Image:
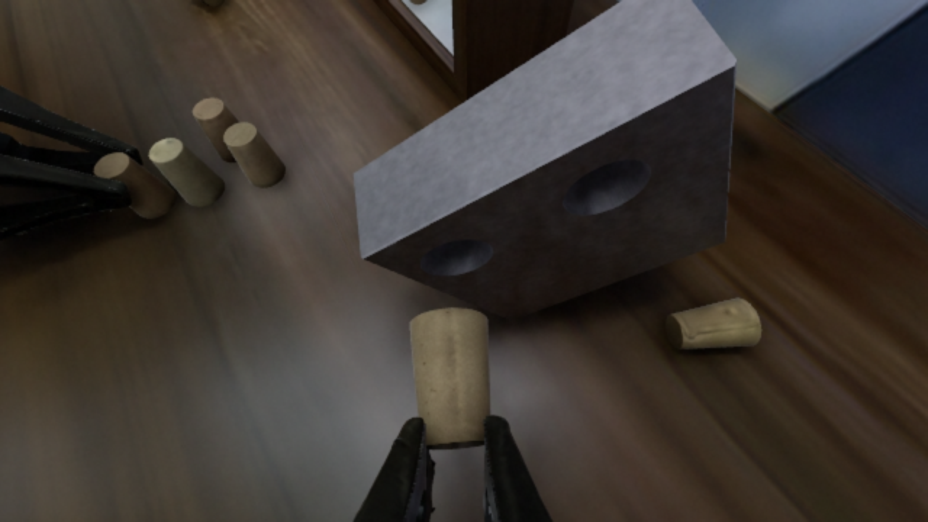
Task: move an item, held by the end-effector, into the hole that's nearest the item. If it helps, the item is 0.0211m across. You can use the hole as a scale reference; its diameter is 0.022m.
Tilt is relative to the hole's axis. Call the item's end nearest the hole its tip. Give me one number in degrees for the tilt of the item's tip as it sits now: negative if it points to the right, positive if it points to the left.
-7°
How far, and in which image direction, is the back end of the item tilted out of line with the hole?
7° to the left
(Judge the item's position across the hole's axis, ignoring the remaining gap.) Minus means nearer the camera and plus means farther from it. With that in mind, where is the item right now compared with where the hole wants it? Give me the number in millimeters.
-2.0 mm
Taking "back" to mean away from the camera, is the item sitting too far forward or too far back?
too far forward
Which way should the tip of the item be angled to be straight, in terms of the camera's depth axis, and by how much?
Toward the camera, 4°
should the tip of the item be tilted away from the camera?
no
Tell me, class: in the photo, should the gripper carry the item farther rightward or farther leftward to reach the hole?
It should carry it farther rightward.
